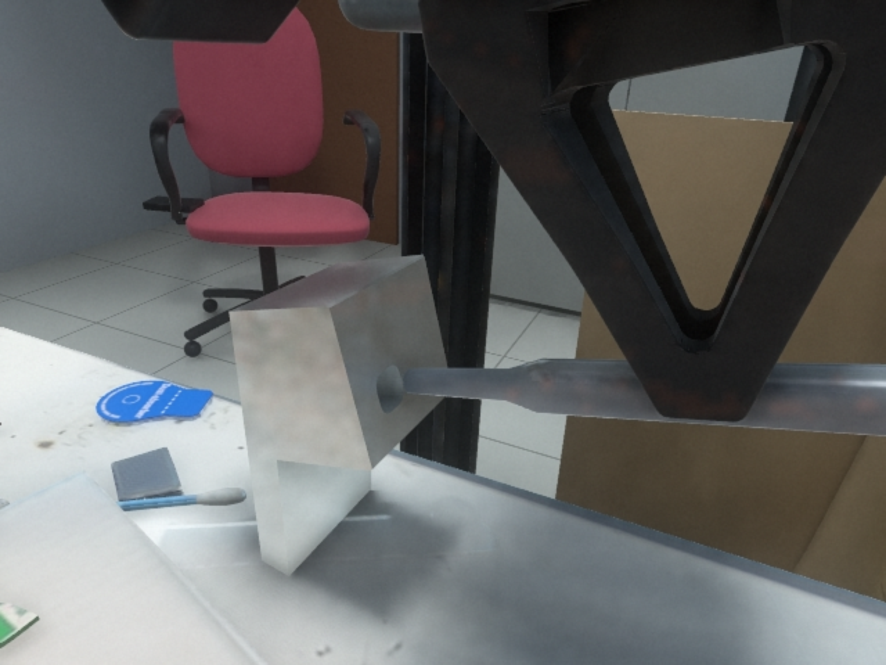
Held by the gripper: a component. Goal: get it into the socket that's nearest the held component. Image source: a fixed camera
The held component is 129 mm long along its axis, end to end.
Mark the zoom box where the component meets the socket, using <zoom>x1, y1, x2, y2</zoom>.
<zoom>360, 270, 550, 460</zoom>
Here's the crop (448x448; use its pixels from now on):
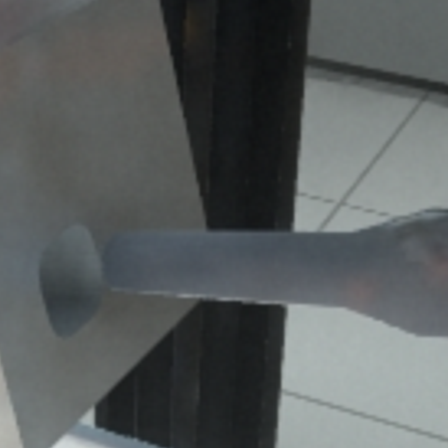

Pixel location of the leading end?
[111, 260]

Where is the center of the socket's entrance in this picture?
[71, 280]

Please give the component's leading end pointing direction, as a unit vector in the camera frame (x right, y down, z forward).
[-0.88, 0.00, 0.47]

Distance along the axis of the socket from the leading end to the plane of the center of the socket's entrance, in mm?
1.1 mm

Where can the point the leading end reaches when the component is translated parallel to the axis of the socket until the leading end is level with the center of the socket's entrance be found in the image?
[102, 260]

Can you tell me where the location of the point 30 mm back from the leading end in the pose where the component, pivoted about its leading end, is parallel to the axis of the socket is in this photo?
[387, 267]

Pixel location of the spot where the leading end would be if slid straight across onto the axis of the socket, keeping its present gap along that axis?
[81, 281]

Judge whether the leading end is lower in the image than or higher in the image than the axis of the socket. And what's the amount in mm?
Higher, 2.2 mm

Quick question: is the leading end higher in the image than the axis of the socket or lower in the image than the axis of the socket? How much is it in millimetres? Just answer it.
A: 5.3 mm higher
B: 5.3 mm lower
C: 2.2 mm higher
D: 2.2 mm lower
C

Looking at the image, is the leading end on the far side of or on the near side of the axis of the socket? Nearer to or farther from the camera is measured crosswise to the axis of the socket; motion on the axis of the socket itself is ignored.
Far side

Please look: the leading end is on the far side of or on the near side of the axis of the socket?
Far side
